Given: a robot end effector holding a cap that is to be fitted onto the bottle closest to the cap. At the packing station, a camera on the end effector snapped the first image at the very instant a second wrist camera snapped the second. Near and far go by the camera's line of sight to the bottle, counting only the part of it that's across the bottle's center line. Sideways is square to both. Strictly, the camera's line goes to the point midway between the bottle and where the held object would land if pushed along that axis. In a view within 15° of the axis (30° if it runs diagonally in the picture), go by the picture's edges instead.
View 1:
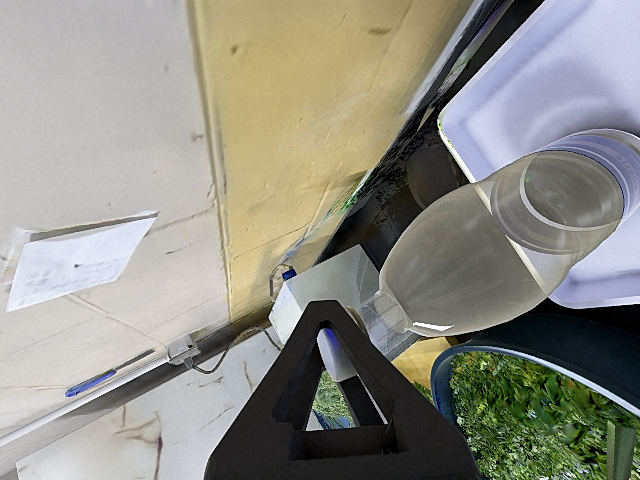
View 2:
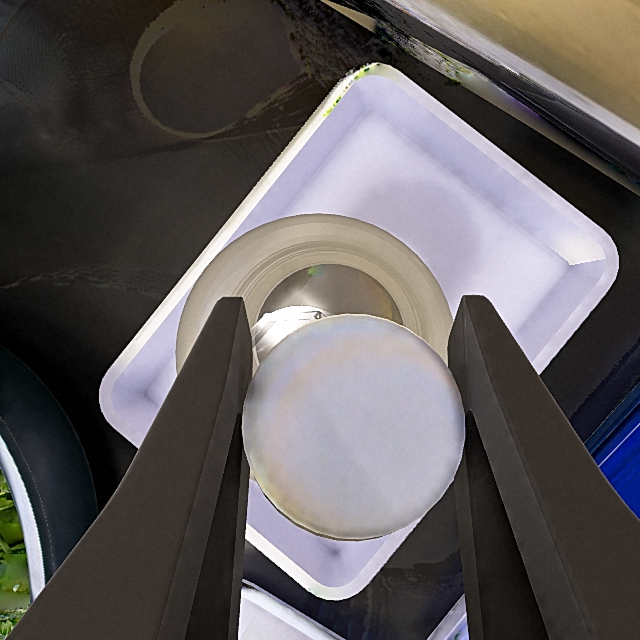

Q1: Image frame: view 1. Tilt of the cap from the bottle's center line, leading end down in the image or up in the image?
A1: down
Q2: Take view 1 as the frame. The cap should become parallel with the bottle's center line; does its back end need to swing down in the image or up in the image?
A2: down
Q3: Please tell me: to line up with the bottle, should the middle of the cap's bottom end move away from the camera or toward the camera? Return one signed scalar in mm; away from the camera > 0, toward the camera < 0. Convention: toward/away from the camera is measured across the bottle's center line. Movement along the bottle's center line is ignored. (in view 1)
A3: 12.2
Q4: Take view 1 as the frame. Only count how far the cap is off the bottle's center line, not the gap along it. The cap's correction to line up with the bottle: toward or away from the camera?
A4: Away
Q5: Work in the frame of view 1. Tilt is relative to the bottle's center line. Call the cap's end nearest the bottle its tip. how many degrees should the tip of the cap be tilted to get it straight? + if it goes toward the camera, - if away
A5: -5°
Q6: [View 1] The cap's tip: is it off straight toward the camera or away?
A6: Toward, by 5°.
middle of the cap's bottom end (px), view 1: [358, 338]
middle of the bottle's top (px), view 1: [371, 324]
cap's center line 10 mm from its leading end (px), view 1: [340, 345]
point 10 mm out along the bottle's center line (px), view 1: [358, 333]
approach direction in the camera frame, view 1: [0.82, -0.37, 0.43]
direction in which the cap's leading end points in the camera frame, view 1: [0.94, -0.22, 0.26]
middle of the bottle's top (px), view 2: [295, 376]
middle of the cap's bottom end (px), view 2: [349, 431]
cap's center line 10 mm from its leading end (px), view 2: [351, 425]
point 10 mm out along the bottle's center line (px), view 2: [290, 381]
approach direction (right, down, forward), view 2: [0.04, 0.01, 1.00]
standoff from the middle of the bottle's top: 16.7 mm
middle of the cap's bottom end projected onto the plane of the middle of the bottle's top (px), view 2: [348, 415]
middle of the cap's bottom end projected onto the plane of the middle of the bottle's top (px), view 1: [382, 321]
